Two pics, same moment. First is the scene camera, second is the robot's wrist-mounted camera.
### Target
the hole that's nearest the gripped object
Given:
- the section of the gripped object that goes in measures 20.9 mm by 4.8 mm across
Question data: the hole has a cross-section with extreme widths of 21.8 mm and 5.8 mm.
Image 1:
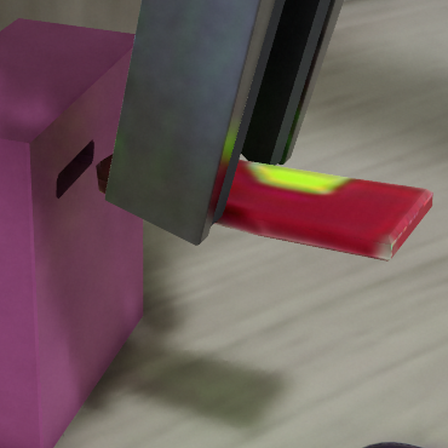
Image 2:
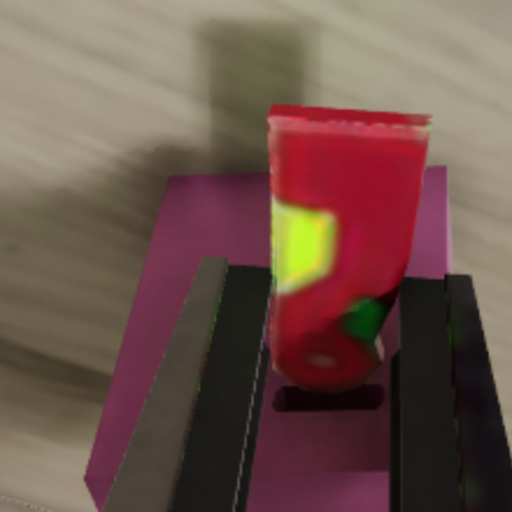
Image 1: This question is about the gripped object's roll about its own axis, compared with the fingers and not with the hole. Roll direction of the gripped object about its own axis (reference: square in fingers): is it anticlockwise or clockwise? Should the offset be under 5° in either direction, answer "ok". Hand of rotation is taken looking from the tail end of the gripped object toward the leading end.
ok

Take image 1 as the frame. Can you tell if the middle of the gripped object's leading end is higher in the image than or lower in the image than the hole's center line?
Higher

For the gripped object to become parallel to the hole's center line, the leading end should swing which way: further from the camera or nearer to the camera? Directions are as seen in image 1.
Nearer

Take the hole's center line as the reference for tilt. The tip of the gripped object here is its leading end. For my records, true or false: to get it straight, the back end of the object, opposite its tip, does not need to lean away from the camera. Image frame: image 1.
False

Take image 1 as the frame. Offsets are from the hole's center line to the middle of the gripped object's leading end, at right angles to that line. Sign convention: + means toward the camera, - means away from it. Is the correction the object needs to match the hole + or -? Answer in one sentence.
The correction is -.

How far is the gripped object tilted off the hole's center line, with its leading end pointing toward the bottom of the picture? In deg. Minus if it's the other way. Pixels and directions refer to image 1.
-1

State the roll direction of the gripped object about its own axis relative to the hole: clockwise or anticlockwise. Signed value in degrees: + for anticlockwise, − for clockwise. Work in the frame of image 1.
2

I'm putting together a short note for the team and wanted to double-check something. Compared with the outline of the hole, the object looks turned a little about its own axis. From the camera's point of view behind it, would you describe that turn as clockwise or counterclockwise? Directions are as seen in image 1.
Counterclockwise
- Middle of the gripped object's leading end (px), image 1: [102, 166]
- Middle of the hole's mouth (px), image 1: [75, 168]
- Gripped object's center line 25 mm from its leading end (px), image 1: [204, 185]
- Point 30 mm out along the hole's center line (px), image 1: [206, 189]
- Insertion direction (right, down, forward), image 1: [-0.96, -0.16, 0.21]
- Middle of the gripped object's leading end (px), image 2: [324, 385]
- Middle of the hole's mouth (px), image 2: [328, 398]
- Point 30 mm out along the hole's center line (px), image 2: [308, 296]
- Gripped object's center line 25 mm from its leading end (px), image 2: [331, 306]
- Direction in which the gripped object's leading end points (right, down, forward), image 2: [-0.09, 0.74, 0.67]
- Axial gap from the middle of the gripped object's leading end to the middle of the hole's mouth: 6.4 mm
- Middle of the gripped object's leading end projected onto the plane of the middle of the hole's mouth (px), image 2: [328, 405]
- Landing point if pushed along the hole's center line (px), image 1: [75, 161]
